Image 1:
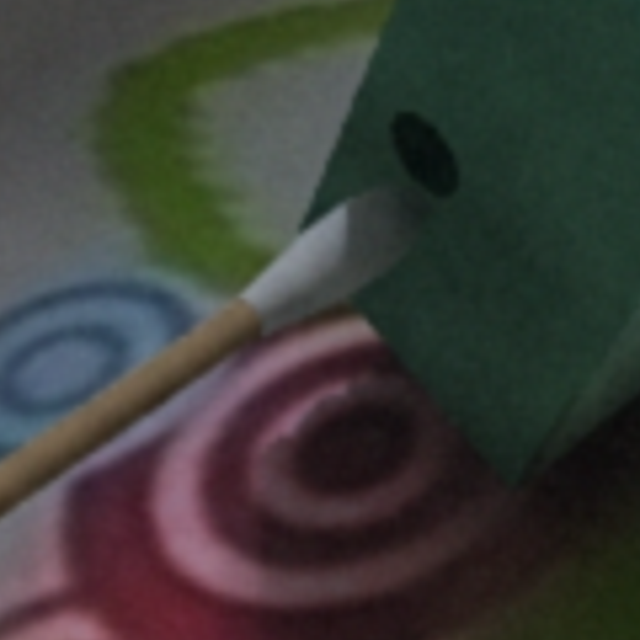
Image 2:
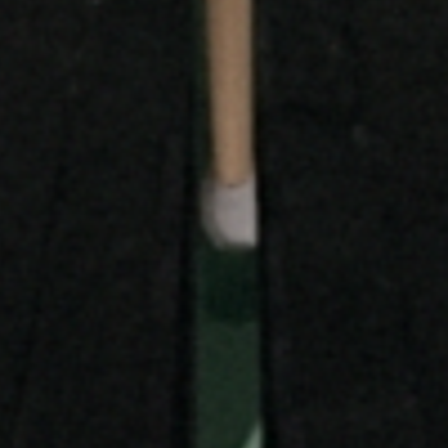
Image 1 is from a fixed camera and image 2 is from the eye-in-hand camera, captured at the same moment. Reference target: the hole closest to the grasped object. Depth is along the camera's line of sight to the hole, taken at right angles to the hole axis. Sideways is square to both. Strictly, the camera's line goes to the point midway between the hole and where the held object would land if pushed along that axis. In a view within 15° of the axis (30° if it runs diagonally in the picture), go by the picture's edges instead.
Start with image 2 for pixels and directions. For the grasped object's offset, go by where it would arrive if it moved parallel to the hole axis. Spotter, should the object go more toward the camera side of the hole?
Yes
